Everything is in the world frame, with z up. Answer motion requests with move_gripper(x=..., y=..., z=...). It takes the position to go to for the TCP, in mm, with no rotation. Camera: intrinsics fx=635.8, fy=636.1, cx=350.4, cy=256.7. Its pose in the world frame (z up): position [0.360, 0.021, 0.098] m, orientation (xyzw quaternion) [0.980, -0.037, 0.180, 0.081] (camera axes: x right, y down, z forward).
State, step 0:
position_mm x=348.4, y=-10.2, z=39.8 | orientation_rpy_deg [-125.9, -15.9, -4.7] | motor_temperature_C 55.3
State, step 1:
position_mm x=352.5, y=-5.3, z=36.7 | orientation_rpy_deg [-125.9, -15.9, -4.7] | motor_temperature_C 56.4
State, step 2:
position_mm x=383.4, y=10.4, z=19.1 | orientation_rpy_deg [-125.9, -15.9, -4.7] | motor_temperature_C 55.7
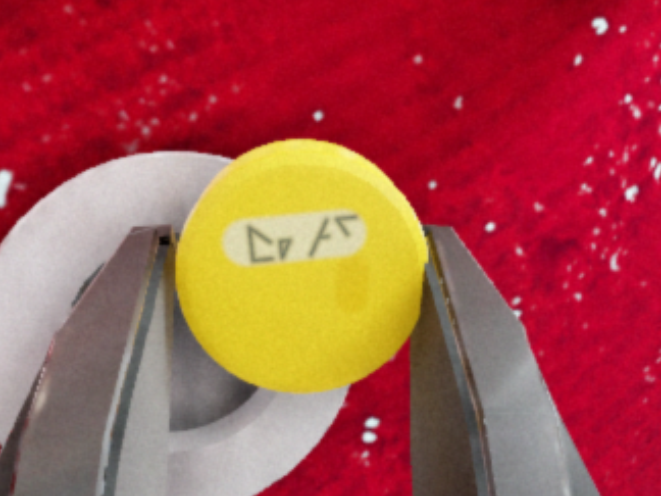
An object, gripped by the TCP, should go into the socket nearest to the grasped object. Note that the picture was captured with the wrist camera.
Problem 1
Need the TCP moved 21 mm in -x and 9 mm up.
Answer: move_gripper(x=362.4, y=10.4, z=28.1)
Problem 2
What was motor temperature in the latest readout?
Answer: 55.7 C
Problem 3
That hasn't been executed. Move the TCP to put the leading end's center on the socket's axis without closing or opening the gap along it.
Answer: move_gripper(x=367.5, y=-2.0, z=19.1)
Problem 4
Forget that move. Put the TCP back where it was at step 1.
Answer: move_gripper(x=352.5, y=-5.3, z=36.7)
